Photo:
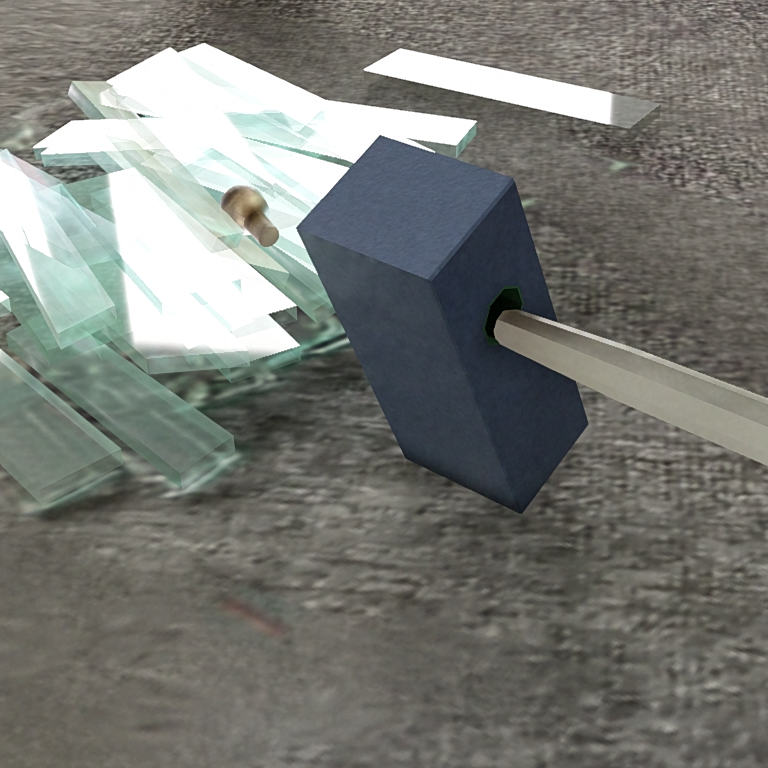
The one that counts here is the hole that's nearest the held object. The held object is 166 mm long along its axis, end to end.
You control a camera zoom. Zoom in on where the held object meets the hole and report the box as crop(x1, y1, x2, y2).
crop(470, 220, 680, 430)
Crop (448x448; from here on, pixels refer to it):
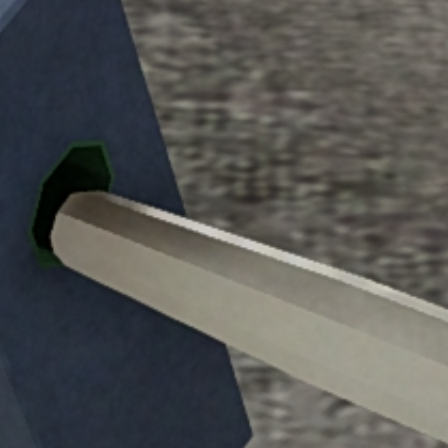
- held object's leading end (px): (68, 222)
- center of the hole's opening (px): (72, 204)
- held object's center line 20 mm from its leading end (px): (262, 300)
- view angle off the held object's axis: 65°
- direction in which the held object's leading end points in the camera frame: [-0.81, -0.36, 0.47]
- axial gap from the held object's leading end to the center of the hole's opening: 0.8 mm
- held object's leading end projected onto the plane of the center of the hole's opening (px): (61, 219)

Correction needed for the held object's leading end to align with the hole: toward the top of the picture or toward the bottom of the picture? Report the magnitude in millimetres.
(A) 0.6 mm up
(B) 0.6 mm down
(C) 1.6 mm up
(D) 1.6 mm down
C

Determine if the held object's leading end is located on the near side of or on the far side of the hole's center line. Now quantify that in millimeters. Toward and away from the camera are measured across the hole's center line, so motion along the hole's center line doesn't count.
near side, 0.7 mm

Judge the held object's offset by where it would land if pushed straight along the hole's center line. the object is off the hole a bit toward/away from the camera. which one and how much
toward, 0.7 mm

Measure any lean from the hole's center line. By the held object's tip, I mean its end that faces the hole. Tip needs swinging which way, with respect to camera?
Away from the camera.

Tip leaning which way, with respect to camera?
Toward the camera.
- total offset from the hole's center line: 1.8 mm
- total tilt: 6°
